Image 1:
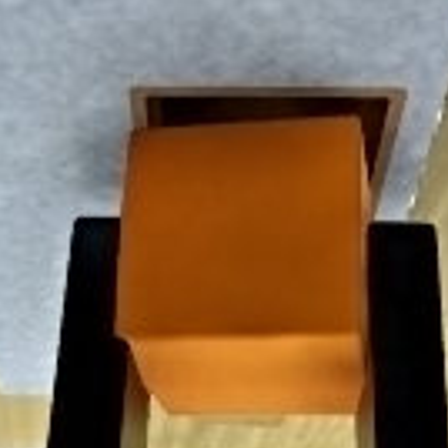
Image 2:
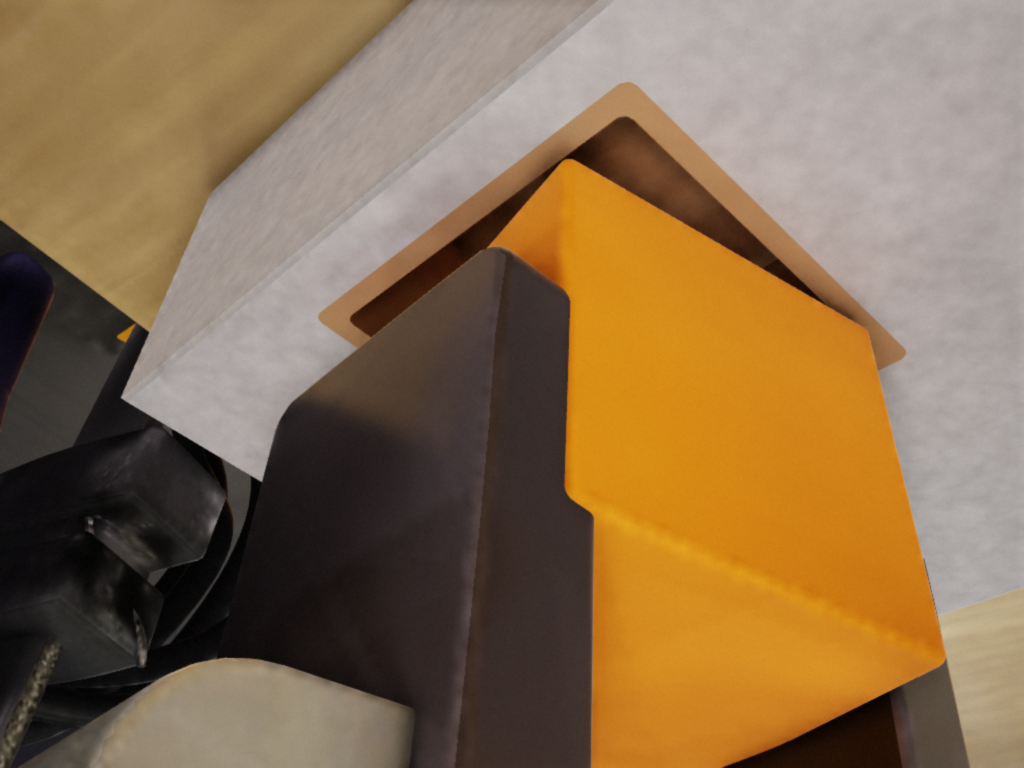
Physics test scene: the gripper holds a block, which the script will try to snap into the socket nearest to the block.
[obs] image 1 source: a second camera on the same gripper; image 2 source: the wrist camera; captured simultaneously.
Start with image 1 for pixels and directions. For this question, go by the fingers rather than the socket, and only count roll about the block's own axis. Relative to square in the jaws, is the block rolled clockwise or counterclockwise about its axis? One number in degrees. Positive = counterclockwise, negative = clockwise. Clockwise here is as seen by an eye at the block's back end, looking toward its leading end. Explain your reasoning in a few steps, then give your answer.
Across its leading end, its midline runs from (157, 184) to (368, 173)
Square in the fingers, that would run from (154, 176) to (367, 182)
So it's rolled about 9° counterclockwise
Answer: 9
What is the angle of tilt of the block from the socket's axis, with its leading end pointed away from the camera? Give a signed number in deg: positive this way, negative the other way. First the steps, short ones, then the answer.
If it were straight, the block would be seen about 57° from end-on
It's seen about 60° from end-on
Its back end leans 60 - 57 = 3° away from the camera, so its leading end points towards the camera
Answer: -3
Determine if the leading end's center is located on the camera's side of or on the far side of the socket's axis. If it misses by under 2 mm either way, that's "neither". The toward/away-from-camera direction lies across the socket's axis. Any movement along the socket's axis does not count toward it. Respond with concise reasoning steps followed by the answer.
Image 1: leading end at (260, 179), socket at (262, 166)
Image 2: leading end at (607, 358), socket at (606, 335)
Let g be the gap along the axis, d the offset away from image 1's camera, and s the offset to the right in image 1
s ≈ -0.3 mm
In image 1 it looks 1.6 mm out along the axis: 0.83 g + 0.55 d = 1.6
In image 2 it looks 1.6 mm out along the axis: 0.71 g - 0.51 d - 0.48 s = 1.6
Solving: g = 2.0 mm, d = -0.1 mm
Answer: neither
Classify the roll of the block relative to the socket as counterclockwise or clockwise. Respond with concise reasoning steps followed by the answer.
Across its leading end, its midline runs from (157, 184) to (368, 173)
Matched to the socket, that would run from (154, 174) to (367, 184)
So it's rolled about 11° counterclockwise
Answer: Counterclockwise
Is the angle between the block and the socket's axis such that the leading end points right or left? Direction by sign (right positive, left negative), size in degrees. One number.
2
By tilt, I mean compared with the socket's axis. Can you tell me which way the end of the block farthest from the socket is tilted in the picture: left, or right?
Left
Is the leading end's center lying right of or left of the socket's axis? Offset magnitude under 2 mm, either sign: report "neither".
neither
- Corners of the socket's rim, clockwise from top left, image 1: (144, 95), (390, 97), (360, 224), (157, 221)
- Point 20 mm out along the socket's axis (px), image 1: (263, 313)
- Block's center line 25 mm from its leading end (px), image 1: (251, 374)
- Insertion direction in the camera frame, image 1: [0.02, -0.88, 0.47]
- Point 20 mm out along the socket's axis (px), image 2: (591, 567)
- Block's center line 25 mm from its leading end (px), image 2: (615, 673)
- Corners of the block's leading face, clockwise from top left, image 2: (566, 150), (871, 327), (636, 508), (363, 386)
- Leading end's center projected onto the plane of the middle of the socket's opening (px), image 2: (608, 338)
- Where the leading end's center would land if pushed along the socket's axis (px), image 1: (260, 165)
